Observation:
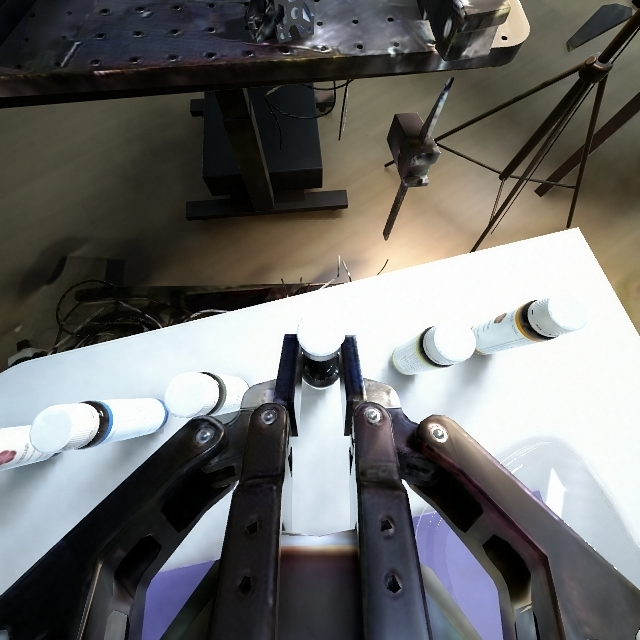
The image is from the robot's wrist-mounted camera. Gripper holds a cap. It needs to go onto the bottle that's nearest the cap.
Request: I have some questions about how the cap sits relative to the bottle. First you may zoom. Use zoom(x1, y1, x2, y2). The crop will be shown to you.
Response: zoom(270, 260, 380, 370)
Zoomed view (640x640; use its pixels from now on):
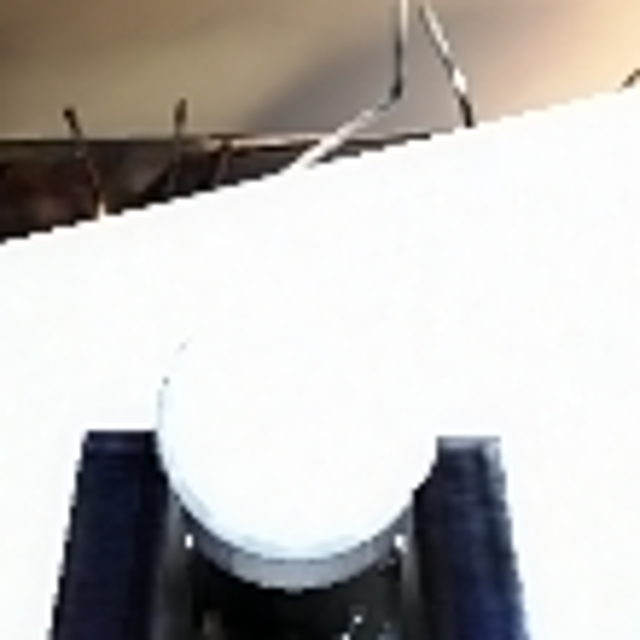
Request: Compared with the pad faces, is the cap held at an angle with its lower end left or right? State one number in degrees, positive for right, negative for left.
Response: -1
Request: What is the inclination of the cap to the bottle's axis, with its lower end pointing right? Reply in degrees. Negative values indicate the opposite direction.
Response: -1
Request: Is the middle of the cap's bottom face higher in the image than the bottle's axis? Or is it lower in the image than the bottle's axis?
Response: Higher
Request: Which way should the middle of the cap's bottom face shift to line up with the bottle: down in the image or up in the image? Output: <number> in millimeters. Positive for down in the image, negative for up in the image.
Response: 11
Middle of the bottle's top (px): [293, 604]
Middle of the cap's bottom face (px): [293, 458]
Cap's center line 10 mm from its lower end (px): [295, 432]
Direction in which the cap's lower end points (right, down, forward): [-0.01, 0.26, 0.97]
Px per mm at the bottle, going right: 11.5
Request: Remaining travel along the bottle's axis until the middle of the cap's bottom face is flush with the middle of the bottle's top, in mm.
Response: Can't tell exactly when looking along the axis: roughly 3 to 19 mm. A look from the side would help.
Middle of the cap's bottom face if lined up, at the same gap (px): [294, 589]
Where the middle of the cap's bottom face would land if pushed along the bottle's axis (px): [293, 483]
